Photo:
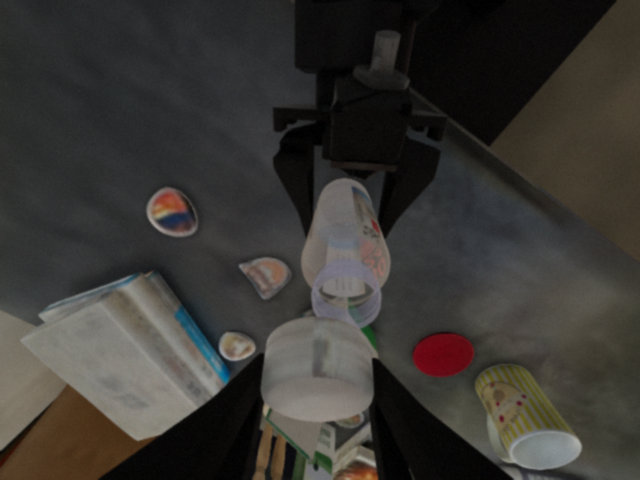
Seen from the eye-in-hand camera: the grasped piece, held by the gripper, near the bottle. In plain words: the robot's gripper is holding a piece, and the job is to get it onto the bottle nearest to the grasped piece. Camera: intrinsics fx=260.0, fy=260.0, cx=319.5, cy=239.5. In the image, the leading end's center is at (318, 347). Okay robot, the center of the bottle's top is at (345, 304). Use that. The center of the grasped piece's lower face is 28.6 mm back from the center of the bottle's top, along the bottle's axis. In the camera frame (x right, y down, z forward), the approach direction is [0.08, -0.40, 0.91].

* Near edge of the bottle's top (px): (348, 275)
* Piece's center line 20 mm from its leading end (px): (316, 400)
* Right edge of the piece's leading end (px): (369, 348)
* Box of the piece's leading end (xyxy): [267, 314, 370, 373]
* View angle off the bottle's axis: 38°
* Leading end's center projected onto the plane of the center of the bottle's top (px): (323, 303)
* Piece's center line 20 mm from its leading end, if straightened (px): (313, 393)
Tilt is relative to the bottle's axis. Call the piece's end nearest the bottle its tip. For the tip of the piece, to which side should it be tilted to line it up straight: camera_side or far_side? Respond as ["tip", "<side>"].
["tip", "far_side"]
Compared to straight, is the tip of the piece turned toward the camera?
Yes
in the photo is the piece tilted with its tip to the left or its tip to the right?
left
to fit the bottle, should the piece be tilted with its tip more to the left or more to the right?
right
